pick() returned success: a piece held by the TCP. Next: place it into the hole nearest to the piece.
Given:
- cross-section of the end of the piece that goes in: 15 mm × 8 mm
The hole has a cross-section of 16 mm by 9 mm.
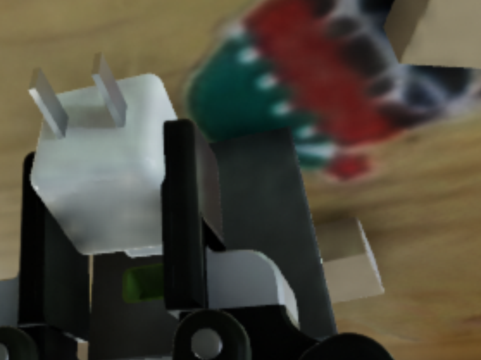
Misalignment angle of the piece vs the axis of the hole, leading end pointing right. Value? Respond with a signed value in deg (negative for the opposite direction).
1
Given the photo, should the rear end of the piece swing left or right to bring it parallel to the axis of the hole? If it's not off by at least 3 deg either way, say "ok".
ok
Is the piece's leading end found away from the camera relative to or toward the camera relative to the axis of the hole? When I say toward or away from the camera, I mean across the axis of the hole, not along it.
away
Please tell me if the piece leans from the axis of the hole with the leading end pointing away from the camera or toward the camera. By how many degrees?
0 deg
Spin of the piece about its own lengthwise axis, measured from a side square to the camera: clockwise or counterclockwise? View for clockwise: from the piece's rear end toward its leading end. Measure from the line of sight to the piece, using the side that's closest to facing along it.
clockwise
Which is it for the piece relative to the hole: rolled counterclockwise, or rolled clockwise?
clockwise
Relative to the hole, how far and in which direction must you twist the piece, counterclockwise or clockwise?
Twist it 4° counterclockwise.
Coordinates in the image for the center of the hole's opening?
(158, 281)
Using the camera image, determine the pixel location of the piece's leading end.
(157, 243)
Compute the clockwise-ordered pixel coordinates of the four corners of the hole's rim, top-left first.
(127, 270), (189, 260), (191, 292), (126, 301)
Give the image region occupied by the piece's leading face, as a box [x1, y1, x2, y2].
[127, 226, 188, 261]
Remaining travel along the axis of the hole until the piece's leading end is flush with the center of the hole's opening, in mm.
9.3 mm
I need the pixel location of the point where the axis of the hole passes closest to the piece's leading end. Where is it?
(146, 260)
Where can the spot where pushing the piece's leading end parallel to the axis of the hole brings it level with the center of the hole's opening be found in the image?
(168, 265)
